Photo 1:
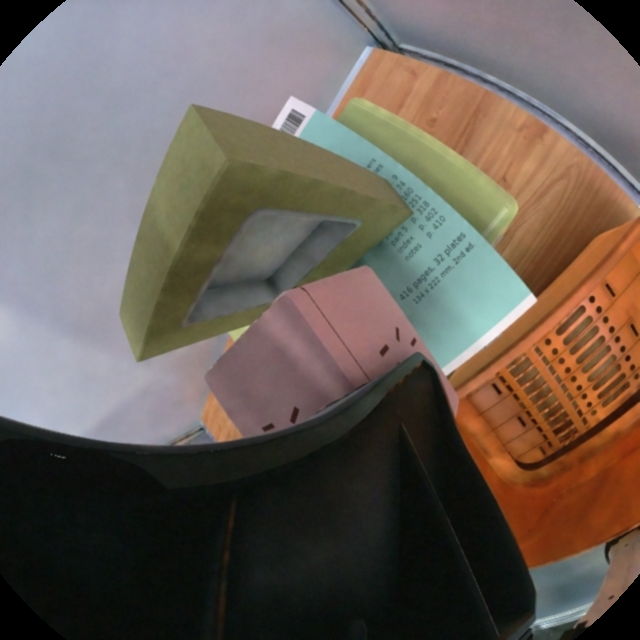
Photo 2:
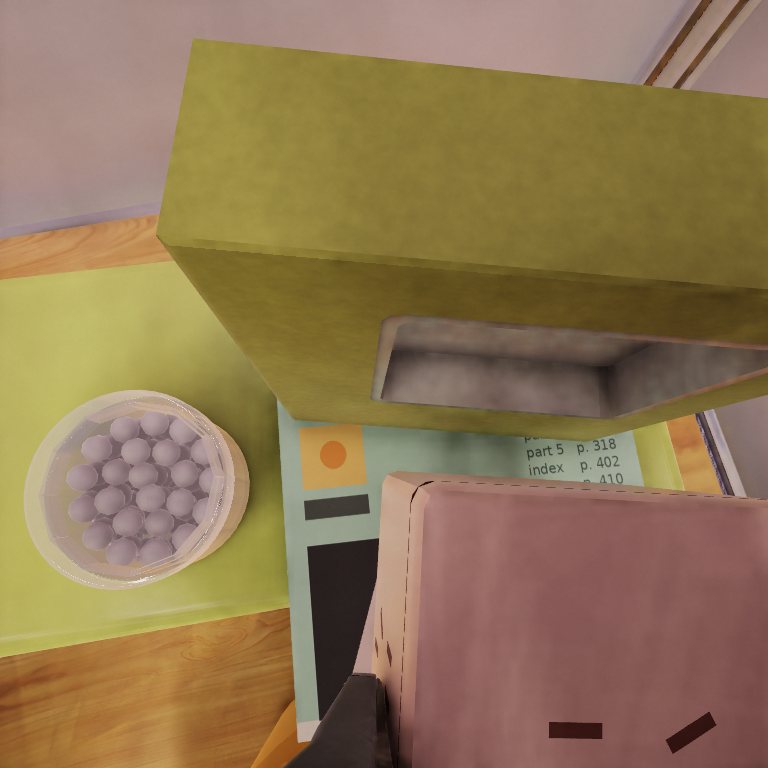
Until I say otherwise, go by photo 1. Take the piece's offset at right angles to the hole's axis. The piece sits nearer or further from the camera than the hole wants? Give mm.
Nearer, 5.8 mm.

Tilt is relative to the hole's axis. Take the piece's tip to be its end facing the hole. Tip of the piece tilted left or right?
Left

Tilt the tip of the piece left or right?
Right

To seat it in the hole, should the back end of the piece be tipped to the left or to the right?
left

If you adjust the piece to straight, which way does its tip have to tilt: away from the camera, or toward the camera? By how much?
Away from the camera, 3 degrees

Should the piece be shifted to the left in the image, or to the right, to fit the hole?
It should be shifted to the right.

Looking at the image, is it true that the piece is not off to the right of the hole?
Yes
